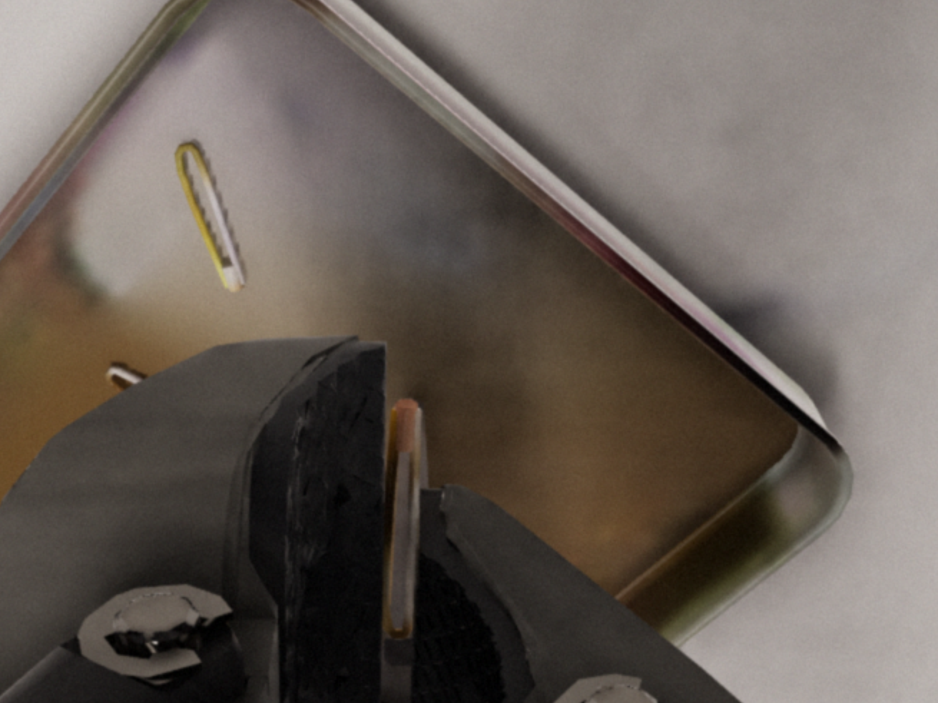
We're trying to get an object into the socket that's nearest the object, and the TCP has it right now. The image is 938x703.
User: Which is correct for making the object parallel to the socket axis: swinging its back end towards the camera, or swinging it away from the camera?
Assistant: towards
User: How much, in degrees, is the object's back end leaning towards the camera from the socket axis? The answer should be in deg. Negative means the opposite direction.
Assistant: -8
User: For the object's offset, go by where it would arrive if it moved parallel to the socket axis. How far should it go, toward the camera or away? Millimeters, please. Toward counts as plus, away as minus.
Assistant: +1.7 mm
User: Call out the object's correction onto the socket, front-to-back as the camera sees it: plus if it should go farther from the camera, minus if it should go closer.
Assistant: -1.7 mm
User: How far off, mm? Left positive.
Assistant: 1.8 mm
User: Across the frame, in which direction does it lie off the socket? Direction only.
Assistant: left
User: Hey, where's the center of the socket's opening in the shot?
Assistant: [413, 652]
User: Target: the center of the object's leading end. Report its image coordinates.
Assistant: [397, 638]
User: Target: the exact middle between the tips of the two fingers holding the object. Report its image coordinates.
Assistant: [400, 523]
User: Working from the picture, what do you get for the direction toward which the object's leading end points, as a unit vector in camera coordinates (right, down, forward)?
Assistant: [-0.07, 0.92, 0.37]
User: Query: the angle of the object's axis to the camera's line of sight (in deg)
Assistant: 54
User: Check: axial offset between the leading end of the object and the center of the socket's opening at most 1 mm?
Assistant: yes
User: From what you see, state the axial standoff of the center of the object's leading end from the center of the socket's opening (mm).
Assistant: 0.2
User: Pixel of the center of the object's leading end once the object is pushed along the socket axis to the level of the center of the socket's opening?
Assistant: [397, 640]
